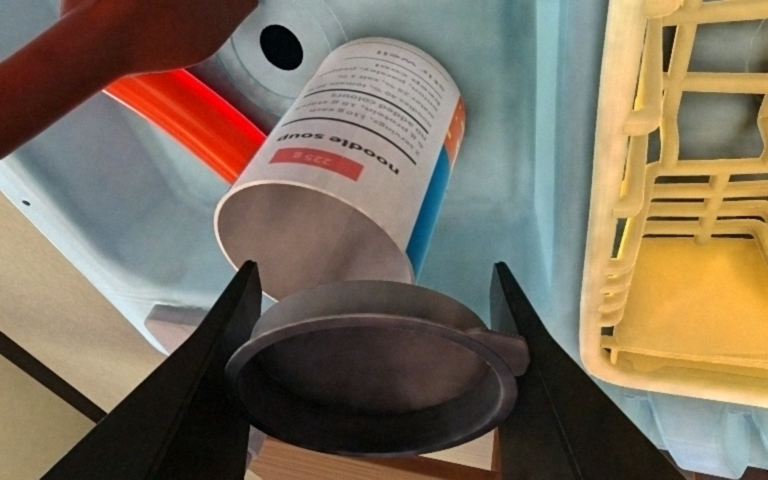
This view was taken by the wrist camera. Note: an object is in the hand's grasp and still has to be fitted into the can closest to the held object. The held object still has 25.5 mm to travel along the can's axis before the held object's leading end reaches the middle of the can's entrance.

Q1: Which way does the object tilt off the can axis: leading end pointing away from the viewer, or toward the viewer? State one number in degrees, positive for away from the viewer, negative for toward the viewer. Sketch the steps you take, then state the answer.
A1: Leading end at (372, 356)
10 mm back along its center line: (370, 394)
If it were straight, that would be at (359, 393)
The difference has a component of 2.2 px toward the viewer
At about 1.81 px/mm, that's 2.2 / 1.81 = 1.2 mm
Its back end leans asin(1.2 / 10) = 7° that way, so its leading end points away from the viewer
Answer: 7

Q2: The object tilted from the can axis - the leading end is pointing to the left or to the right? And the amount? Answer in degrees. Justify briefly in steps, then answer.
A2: Leading end at (372, 356)
10 mm back along its center line: (370, 394)
If it were straight, that would be at (359, 393)
The difference has a component of 10.2 px to the right
At about 4.3 px/mm, that's 10.2 / 4.3 = 2.4 mm
Its back end leans asin(2.4 / 10) = 14° that way, so its leading end points to the left
Answer: 14° left

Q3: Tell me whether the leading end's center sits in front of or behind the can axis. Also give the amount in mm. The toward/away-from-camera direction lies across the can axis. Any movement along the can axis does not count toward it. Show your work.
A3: Leading end at (372, 356), can at (312, 262)
Gap along the axis ≈ 25.5 mm
Pushed straight in, it lands at (398, 277)
Its miss has a component of 19.5 px toward the viewer
Scale that way ≈ 2.04 px/mm
Offset = 19.5 / 2.04 = 9.6 mm
Answer: 9.6 mm in front
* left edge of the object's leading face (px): (251, 334)
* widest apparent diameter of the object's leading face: 243 px
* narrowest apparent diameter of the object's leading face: 131 px
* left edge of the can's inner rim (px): (216, 222)
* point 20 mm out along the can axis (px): (284, 318)
